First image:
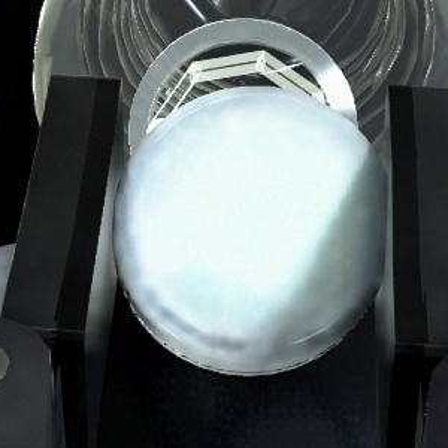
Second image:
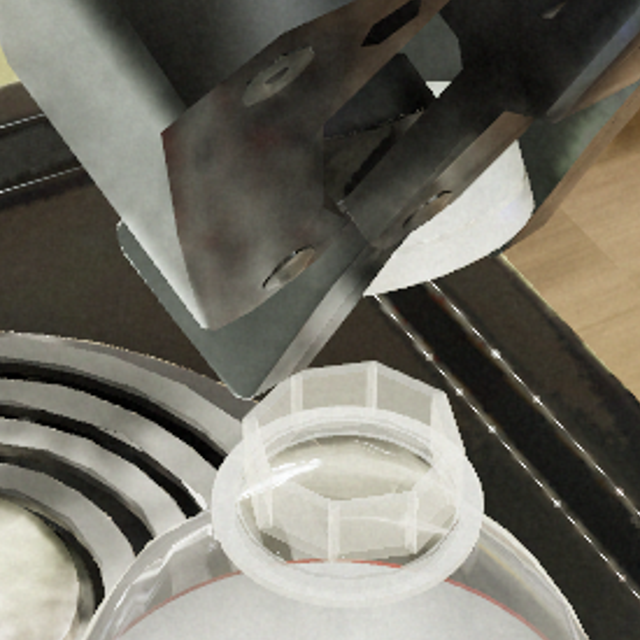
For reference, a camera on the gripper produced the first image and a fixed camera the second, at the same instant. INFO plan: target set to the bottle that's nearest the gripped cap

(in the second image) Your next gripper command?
Swing the gripped cap's rear end 17.9° right and 19.6° towards the camera, pivoting on its leading end. Shift the gripped cap 3.6 mm left. Then guide it straight on.
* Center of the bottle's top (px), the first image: [241, 153]
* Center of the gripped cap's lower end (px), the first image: [251, 238]
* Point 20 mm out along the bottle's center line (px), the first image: [233, 195]
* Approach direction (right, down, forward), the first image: [0.07, -0.17, 0.98]
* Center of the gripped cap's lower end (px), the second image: [396, 240]
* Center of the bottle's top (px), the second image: [354, 433]
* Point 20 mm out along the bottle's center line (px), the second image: [358, 287]
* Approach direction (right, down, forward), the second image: [-0.10, 0.73, 0.68]
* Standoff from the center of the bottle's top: 26.5 mm
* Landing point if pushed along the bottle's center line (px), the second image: [389, 436]
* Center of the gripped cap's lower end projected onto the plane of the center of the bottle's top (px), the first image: [259, 177]
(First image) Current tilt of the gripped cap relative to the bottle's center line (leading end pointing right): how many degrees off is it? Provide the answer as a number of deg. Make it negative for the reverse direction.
-1.7
